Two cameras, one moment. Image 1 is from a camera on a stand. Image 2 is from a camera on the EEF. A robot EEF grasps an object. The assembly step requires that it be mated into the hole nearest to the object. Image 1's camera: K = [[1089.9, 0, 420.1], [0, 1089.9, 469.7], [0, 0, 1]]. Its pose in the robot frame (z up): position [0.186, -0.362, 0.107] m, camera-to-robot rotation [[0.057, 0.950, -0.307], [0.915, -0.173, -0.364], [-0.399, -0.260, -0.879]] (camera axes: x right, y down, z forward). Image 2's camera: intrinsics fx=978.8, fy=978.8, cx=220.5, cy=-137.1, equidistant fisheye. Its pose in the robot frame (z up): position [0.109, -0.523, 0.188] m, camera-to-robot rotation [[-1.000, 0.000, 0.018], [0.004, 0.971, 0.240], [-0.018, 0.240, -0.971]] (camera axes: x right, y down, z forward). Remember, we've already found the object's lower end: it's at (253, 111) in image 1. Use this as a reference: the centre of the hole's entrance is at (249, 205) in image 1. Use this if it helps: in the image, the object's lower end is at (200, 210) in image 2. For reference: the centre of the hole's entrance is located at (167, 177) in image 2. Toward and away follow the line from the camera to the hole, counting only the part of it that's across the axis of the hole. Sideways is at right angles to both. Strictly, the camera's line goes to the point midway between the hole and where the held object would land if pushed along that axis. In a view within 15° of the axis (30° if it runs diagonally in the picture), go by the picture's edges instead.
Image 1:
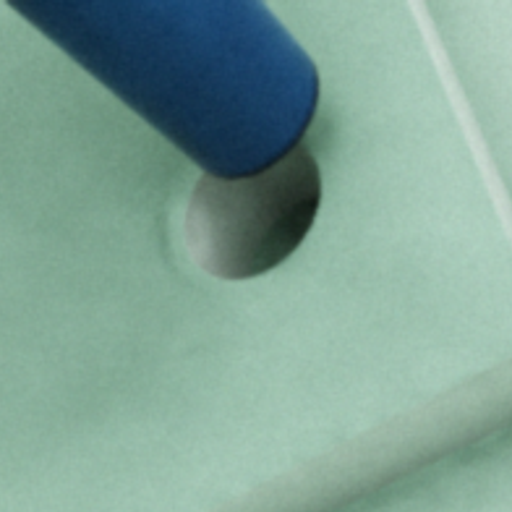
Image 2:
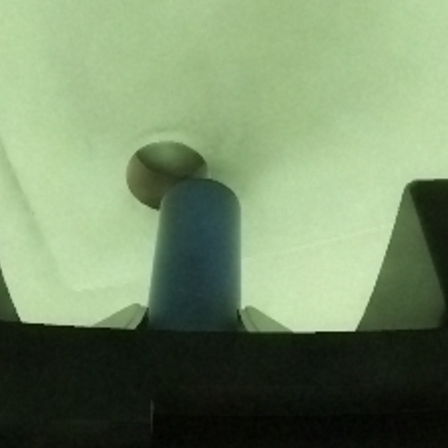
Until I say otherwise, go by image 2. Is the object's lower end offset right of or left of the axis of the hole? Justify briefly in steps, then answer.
Leading end at (200, 210), hole at (167, 177)
Gap along the axis ≈ 5.7 mm
Pushed straight in, it lands at (201, 194)
Its miss has a component of 35.5 px right
Scale that way ≈ 4.98 px/mm
Offset = 35.5 / 4.98 = 7.1 mm
So: right
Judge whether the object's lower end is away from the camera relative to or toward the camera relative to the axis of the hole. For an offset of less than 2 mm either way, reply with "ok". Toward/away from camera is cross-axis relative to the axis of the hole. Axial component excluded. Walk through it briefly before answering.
Image 2: leading end at (200, 210), hole at (167, 177)
Image 1: leading end at (253, 111), hole at (249, 205)
Let g be the gap along the axis, d the offset away from image 2's camera, and s the offset to the right in image 2
s ≈ 7.1 mm
In image 2 it looks 5.8 mm out along the axis: 0.54 g + 0.84 d - 0.03 s = 5.8
In image 1 it looks 5.8 mm out along the axis: 0.69 g - 0.52 d + 0.5 s = 5.8
Solving: g = 5.8 mm, d = 3.4 mm
So: away
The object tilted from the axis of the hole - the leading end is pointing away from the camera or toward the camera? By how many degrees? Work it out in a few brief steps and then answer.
Leading end at (200, 210)
30 mm back along its center line: (194, 304)
If it were straight, that would be at (194, 306)
The difference has a component of 2.3 px toward the camera
At about 4.37 px/mm, that's 2.3 / 4.37 = 0.5 mm
Its tail end leans asin(0.5 / 30) = 1° that way, so its leading end points away from the camera
So: away, 1°
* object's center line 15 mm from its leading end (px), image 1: (162, 20)
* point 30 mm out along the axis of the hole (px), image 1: (54, 32)
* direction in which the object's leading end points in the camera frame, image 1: [0.41, 0.26, 0.87]
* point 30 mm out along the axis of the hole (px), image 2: (156, 267)
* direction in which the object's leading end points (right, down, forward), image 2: [0.02, -0.22, 0.97]
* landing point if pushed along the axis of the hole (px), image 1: (282, 140)
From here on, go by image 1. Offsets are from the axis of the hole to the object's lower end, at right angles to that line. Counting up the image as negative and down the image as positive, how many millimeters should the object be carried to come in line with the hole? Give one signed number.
+7.4 mm
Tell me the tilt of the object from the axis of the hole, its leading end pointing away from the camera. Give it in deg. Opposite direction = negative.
-1
